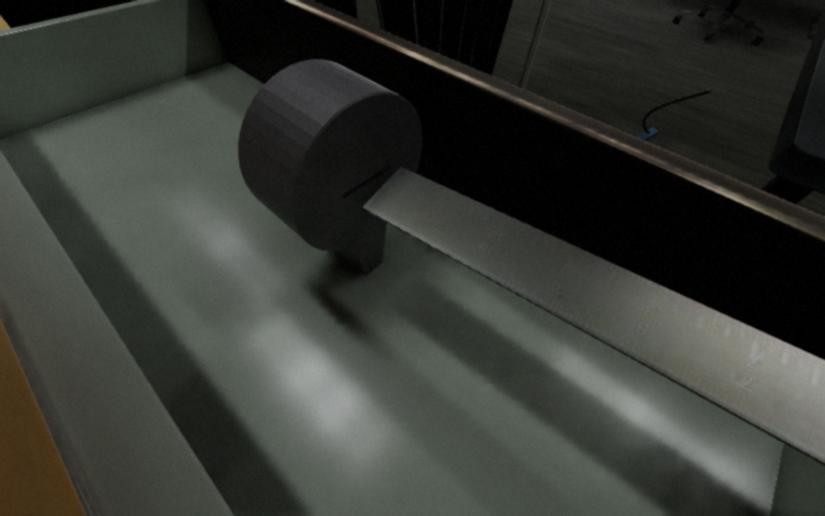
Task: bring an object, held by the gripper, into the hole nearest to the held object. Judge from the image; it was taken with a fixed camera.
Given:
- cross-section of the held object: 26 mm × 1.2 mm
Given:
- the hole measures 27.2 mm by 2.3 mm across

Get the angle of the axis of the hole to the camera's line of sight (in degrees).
54°
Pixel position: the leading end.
(382, 187)
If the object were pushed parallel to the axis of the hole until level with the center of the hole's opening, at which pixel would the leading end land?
(367, 177)
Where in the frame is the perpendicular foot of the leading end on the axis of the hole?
(381, 191)
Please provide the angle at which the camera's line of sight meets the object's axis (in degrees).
56°
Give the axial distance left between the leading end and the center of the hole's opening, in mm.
9 mm
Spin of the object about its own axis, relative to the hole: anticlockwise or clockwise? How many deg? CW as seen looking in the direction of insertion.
Anticlockwise, 11°
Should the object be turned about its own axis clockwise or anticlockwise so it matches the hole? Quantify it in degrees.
Clockwise, 11°
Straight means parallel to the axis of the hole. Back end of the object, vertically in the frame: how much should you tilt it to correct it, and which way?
6°, down
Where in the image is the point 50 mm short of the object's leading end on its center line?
(487, 240)
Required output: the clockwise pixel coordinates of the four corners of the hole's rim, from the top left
(342, 194), (389, 165), (389, 169), (343, 199)
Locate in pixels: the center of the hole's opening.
(367, 181)
